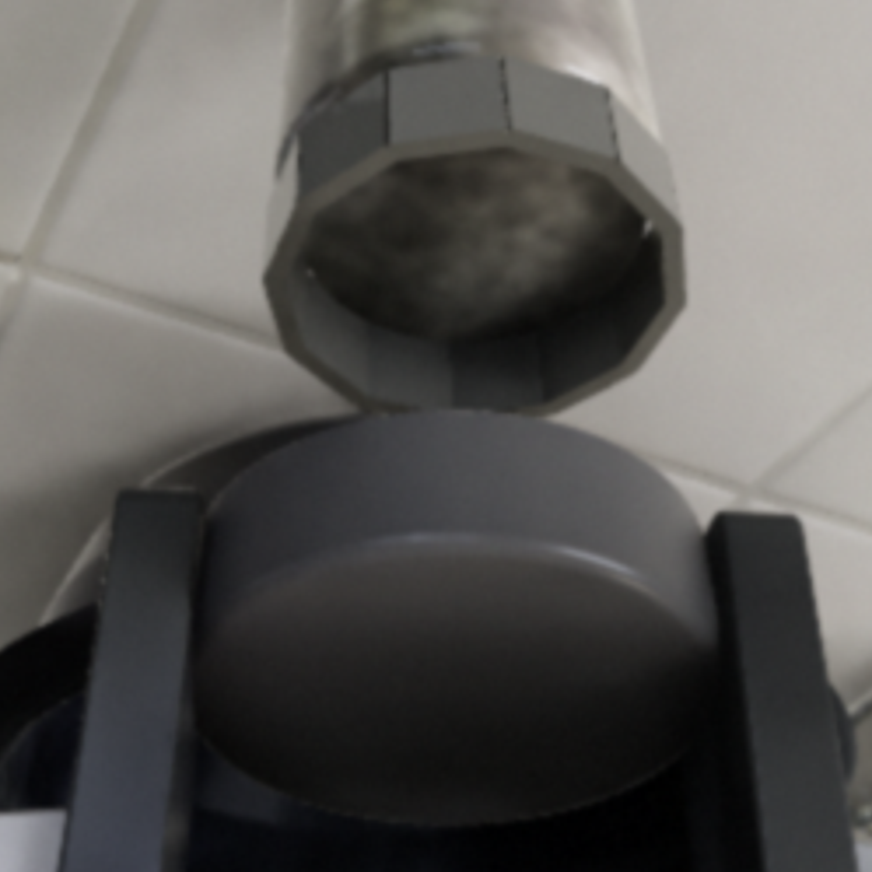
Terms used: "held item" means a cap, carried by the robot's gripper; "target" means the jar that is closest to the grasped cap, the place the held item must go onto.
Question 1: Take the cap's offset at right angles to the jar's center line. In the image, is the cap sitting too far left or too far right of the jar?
Left
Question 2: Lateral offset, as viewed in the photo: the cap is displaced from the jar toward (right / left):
Left
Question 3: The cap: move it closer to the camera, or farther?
Closer
